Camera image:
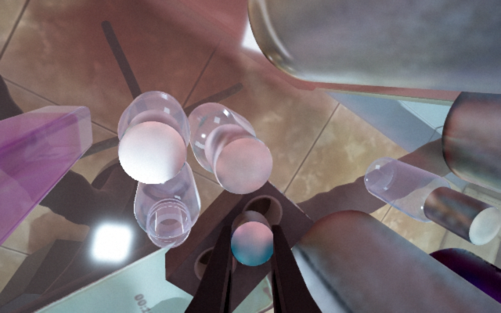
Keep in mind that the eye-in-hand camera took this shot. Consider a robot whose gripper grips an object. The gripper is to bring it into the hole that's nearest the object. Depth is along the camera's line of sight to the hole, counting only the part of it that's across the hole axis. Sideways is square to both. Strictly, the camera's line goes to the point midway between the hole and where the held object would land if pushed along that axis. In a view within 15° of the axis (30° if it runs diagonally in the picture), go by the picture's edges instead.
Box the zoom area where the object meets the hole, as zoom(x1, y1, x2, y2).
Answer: zoom(200, 170, 330, 300)
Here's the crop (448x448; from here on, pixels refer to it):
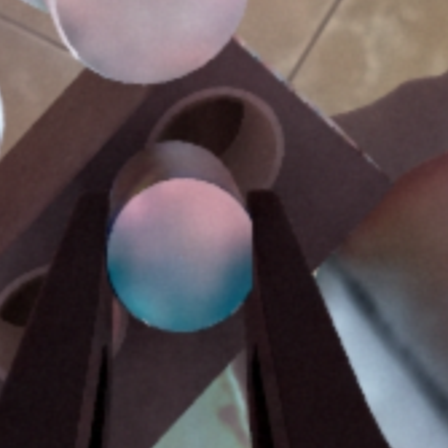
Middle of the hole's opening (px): [214, 156]
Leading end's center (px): [173, 206]
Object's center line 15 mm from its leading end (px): [179, 238]
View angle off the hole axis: 32 degrees
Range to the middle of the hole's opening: 14.0 cm
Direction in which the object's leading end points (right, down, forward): [-0.05, 0.00, 1.00]
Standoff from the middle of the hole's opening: 0.43 cm
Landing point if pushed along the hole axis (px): [164, 190]
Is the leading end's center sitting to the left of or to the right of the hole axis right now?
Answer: Left
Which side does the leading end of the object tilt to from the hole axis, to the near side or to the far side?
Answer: Far side
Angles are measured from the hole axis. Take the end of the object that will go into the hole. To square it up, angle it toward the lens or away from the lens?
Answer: Toward the lens
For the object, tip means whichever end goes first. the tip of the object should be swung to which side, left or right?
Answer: left
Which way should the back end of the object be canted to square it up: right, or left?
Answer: It should be canted right.
